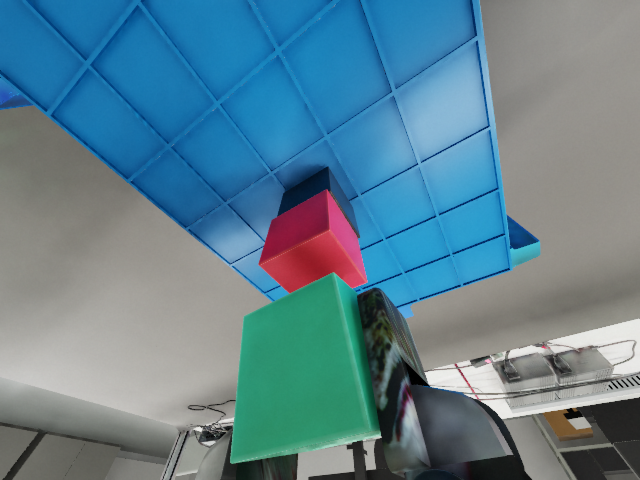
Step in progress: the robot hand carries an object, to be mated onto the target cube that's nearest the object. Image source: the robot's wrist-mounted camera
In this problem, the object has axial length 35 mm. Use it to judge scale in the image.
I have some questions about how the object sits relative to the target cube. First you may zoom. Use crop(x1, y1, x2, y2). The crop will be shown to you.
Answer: crop(120, 160, 440, 480)
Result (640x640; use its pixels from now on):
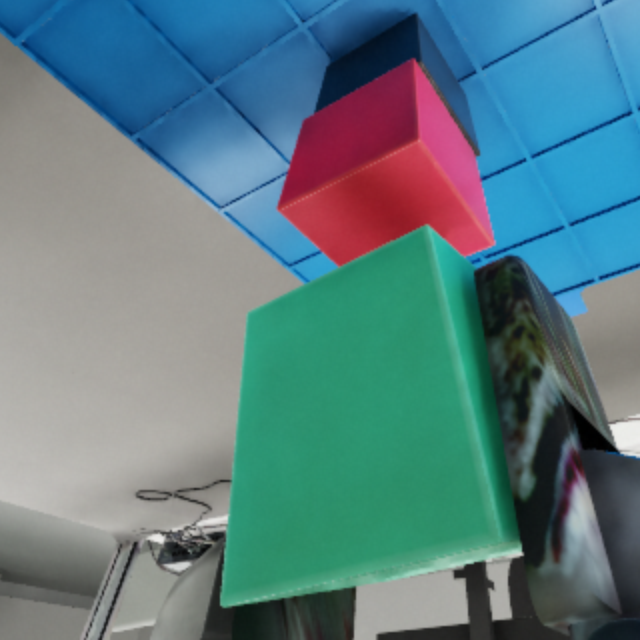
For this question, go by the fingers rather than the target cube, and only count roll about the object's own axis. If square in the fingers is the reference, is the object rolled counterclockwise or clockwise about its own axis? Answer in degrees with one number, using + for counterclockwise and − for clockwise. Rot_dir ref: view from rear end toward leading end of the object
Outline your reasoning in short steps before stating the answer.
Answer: Across its leading end, its midline runs from [315, 339] to [478, 267]
Square in the fingers, that would run from [316, 340] to [477, 267]
So it's rolled about 1° clockwise
Answer: -1
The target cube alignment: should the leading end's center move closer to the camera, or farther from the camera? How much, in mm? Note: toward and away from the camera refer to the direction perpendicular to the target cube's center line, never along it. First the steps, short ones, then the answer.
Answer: Leading end at [391, 306], target cube at [389, 228]
Gap along the axis ≈ 20.9 mm
Pushed straight on, it lands at [392, 221]
Its miss has a component of 7.0 px closer to the camera
Scale that way ≈ 3.25 px/mm
Offset = 7.0 / 3.25 = 2.2 mm
Answer: 2.2 mm farther
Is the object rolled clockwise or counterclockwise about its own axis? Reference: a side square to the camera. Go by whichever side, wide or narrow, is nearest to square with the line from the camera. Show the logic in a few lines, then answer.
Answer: Across its leading end, its midline runs from [315, 339] to [478, 267]
Square to the camera, that would run from [293, 322] to [487, 290]
So it's rolled about 30° counterclockwise
Answer: counterclockwise
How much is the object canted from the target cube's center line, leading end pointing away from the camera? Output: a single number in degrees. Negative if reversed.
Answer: -8
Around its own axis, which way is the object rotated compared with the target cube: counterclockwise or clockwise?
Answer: counterclockwise
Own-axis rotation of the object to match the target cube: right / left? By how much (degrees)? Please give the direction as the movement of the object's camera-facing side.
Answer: 2 degrees right
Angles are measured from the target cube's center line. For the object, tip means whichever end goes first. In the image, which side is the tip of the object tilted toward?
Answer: Left
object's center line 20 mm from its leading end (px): [409, 432]
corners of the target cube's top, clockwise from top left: [273, 209], [419, 136], [497, 246], [367, 296]
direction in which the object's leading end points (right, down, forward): [-0.15, -0.71, 0.69]
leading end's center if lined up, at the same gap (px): [388, 313]
